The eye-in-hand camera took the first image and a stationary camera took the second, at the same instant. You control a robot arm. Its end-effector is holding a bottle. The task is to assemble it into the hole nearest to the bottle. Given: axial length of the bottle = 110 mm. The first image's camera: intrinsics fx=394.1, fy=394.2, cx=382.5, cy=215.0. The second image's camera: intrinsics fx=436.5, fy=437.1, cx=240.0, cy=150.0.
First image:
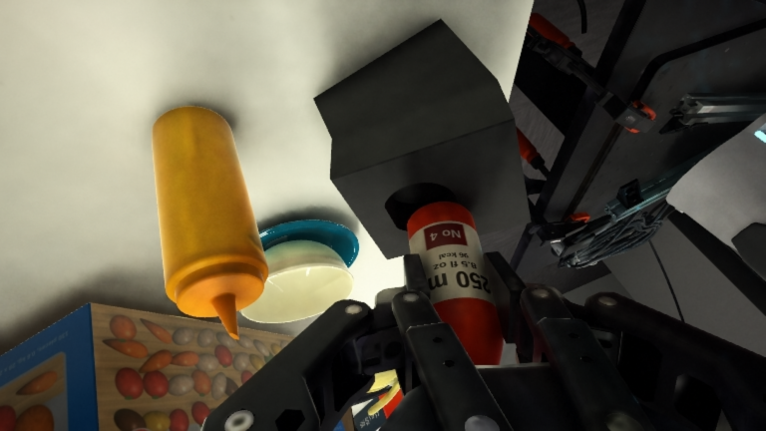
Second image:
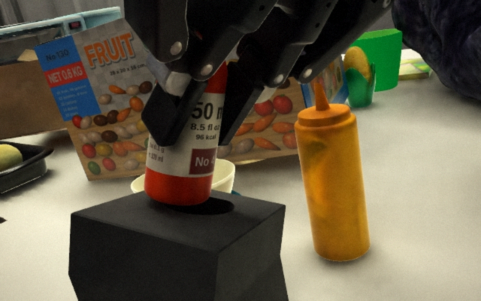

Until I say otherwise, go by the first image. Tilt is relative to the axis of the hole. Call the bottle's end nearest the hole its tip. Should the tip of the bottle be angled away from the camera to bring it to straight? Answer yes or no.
no
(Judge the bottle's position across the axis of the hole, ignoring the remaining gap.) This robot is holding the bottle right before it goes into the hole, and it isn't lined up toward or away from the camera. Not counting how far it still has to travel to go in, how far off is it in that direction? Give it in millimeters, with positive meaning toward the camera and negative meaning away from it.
-8 mm
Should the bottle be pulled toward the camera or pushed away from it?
pulled
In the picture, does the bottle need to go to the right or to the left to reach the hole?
It needs to go to the left.
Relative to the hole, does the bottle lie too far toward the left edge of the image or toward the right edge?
It lies too far toward the right edge.
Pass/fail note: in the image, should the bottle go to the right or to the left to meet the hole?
To the left
